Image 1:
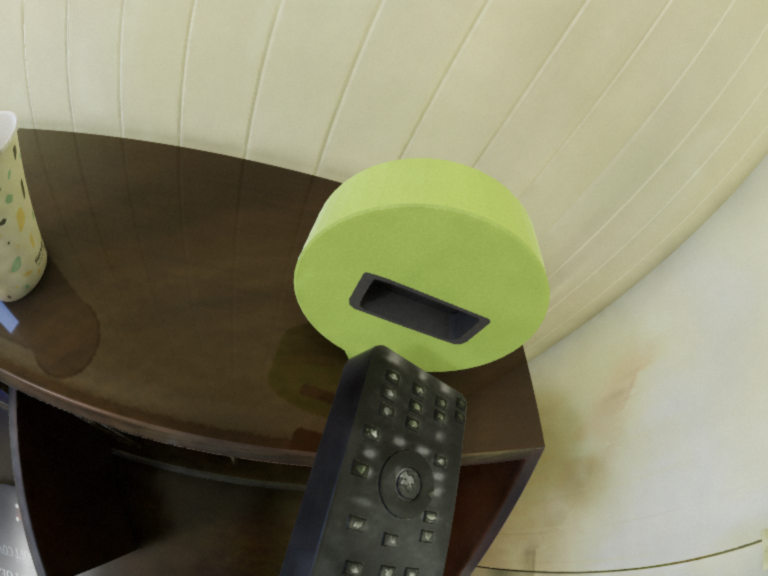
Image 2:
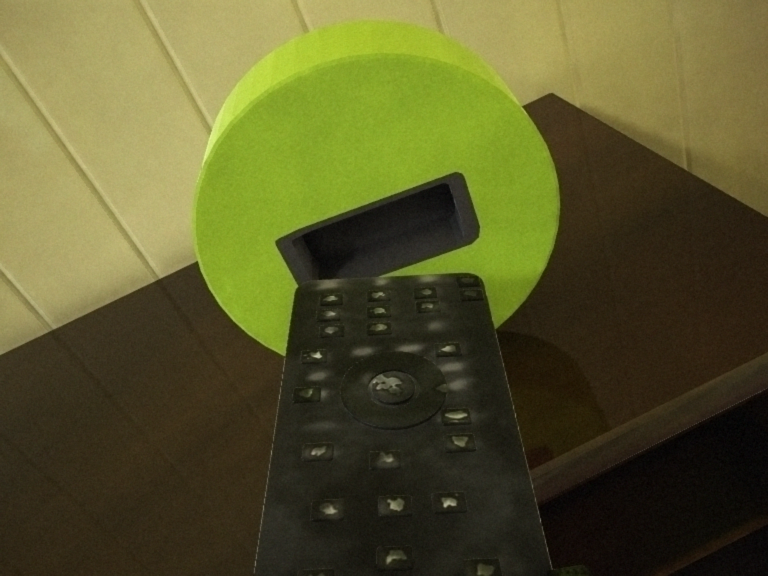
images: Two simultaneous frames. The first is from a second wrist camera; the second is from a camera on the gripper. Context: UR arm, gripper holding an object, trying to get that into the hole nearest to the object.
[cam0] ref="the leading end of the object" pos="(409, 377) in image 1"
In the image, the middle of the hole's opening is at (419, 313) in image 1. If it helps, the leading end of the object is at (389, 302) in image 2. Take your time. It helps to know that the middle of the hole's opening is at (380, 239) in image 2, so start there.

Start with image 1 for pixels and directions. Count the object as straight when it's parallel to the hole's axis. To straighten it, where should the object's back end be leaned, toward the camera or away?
It should be leaned away from the camera.

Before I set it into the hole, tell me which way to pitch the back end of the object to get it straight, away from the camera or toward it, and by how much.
Away from the camera by 3°

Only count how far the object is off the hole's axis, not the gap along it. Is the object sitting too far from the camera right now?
Yes

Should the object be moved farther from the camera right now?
No

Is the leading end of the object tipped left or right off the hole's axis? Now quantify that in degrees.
4 deg right

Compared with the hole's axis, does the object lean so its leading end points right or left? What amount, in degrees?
4 deg right

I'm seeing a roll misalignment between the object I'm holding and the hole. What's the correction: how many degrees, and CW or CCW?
17° CCW

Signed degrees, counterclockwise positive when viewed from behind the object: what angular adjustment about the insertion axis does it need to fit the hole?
+17
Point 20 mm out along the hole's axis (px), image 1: (416, 346)
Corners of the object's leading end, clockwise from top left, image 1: (349, 356), (380, 340), (466, 395), (432, 404)
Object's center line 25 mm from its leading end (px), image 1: (400, 428)
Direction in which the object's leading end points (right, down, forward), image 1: [0.20, -0.71, 0.67]
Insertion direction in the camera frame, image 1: [0.14, -0.75, 0.65]
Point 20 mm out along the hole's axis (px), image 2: (385, 270)
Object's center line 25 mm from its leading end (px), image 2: (392, 355)
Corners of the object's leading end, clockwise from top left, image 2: (301, 279), (475, 270), (473, 325), (310, 333)
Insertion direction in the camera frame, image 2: [-0.10, -0.58, 0.81]
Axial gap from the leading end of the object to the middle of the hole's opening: 36.4 mm
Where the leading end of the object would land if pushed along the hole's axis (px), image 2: (379, 242)
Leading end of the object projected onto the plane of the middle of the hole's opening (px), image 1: (416, 314)

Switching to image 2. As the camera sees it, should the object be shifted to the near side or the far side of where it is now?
the near side
